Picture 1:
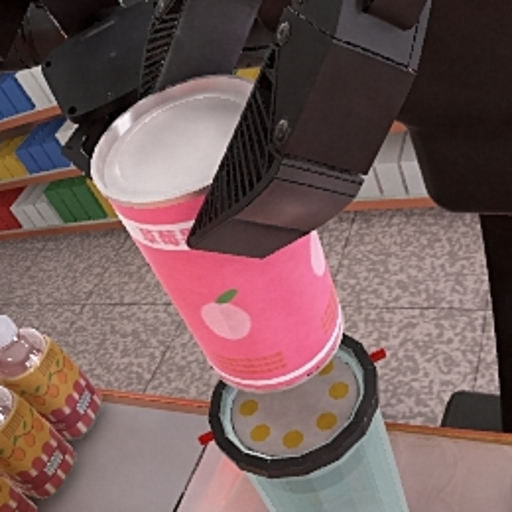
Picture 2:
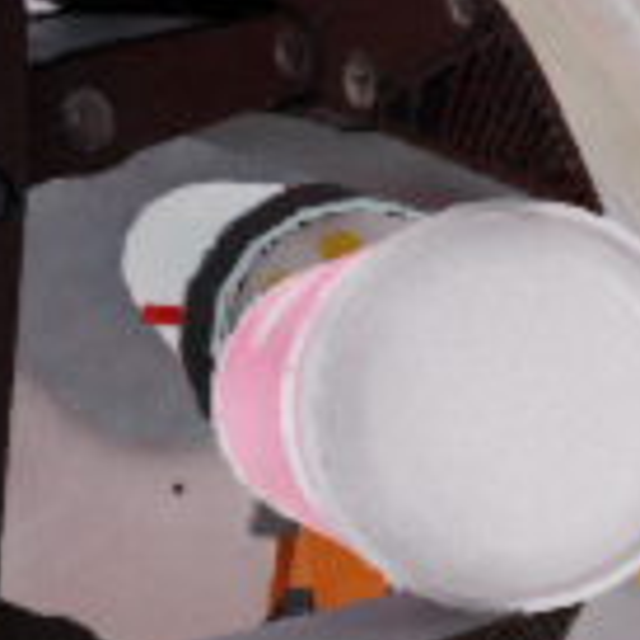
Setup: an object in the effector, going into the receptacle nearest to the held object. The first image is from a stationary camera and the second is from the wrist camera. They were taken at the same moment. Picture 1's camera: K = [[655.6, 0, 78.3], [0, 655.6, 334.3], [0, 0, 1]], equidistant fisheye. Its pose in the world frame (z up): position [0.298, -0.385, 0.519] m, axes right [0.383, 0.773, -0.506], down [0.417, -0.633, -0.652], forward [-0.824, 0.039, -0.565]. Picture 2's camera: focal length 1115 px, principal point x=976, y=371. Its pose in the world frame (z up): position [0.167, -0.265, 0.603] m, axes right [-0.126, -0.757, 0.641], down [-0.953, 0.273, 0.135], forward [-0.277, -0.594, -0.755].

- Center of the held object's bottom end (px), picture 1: x=272, y=329
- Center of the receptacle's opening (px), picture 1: x=290, y=392
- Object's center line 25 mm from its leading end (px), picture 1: x=256, y=292
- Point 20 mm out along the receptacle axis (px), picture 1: x=276, y=364
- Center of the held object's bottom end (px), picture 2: x=375, y=396
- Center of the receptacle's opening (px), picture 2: x=375, y=338
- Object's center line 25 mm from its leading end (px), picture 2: x=403, y=397
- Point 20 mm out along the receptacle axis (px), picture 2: x=396, y=347
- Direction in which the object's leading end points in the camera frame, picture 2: [-0.64, 0.00, 0.77]
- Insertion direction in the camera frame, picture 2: [-0.64, -0.13, 0.76]
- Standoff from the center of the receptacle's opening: 28.9 mm
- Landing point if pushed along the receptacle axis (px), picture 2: x=347, y=377
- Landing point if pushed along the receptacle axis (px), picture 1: x=293, y=372
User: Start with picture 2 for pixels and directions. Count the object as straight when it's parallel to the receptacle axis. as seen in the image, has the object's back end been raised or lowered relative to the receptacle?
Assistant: it's been raised.
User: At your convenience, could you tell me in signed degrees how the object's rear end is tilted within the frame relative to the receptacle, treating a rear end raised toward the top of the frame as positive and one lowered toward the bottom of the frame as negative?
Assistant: +8°
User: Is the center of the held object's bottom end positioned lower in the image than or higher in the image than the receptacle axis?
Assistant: Lower
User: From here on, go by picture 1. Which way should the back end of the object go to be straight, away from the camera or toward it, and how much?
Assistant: Away from the camera, 8 degrees.
